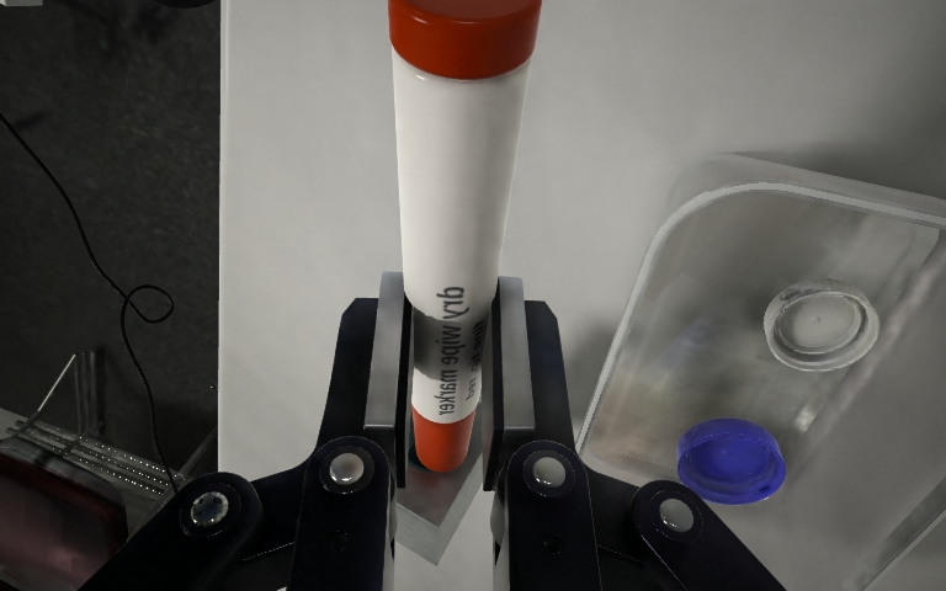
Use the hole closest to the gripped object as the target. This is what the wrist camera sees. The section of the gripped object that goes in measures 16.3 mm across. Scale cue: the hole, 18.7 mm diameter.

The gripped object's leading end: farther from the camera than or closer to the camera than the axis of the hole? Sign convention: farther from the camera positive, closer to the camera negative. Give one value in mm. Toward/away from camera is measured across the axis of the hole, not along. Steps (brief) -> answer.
Leading end at [441, 447], hole at [432, 439]
Gap along the axis ≈ 1.6 mm
Pushed straight in, it lands at [441, 449]
Its miss has a component of 10.5 px closer to the camera
Scale that way ≈ 3.14 px/mm
Offset = 10.5 / 3.14 = 3.3 mm
Answer: -3.3
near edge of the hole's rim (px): [431, 469]
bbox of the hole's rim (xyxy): [402, 411, 463, 469]
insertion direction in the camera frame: [-0.06, 0.61, 0.79]
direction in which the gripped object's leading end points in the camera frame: [-0.06, 0.61, 0.79]
